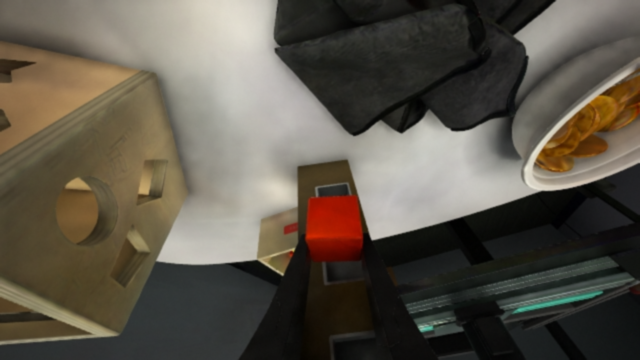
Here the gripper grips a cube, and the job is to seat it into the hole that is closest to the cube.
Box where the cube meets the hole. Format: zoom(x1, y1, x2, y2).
zoom(260, 170, 390, 300)
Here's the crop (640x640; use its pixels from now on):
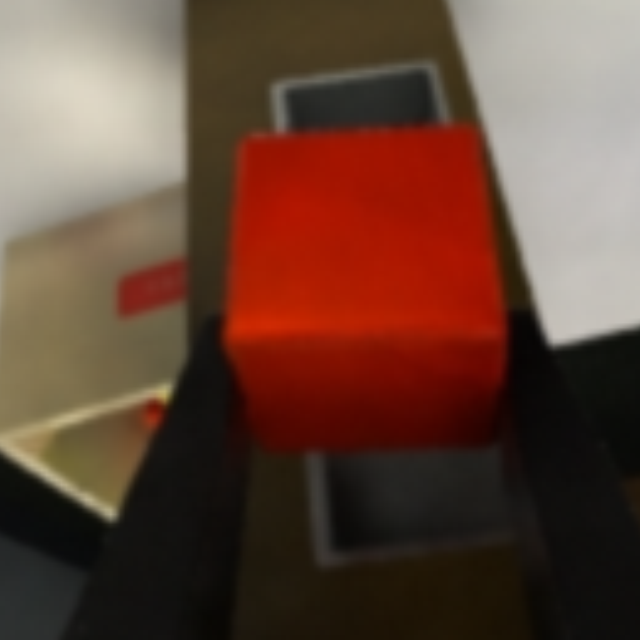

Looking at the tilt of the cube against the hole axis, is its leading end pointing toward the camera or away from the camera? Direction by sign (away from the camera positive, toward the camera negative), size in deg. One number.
0

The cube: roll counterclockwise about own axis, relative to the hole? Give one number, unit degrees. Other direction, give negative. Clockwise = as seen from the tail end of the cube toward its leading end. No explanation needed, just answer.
-6

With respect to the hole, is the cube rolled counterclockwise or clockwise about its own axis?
clockwise
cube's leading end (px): (373, 346)
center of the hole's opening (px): (416, 437)
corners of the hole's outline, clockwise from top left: (308, 360), (495, 335), (542, 525), (327, 553)
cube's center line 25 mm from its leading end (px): (361, 241)
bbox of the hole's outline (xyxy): [308, 335, 542, 553]
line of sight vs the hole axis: 23°
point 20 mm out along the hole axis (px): (413, 377)
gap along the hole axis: 31 mm
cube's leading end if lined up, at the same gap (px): (411, 340)
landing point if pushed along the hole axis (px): (384, 442)
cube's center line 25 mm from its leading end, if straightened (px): (361, 242)
